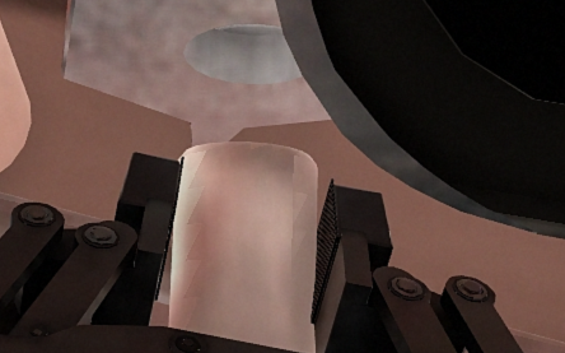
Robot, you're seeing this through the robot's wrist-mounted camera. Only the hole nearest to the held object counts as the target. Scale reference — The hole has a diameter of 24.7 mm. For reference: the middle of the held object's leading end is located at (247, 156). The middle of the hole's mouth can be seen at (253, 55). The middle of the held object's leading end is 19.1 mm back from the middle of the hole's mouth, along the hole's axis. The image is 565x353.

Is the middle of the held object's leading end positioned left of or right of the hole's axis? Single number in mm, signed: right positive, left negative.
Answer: -0.7
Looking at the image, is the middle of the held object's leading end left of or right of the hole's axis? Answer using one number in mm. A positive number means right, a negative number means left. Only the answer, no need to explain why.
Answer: -0.7
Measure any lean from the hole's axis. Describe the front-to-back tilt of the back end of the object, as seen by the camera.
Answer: Leaning away from the camera
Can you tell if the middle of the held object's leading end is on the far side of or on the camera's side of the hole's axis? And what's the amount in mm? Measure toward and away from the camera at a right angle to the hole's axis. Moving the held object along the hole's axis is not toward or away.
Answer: Far side, 0.1 mm
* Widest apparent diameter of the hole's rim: 141 px
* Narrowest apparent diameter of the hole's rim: 60 px
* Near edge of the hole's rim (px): (254, 23)
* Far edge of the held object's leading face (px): (247, 171)
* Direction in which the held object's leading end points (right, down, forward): [0.05, -0.96, 0.26]
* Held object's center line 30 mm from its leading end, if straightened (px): (243, 332)
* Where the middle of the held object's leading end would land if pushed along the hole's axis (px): (249, 55)
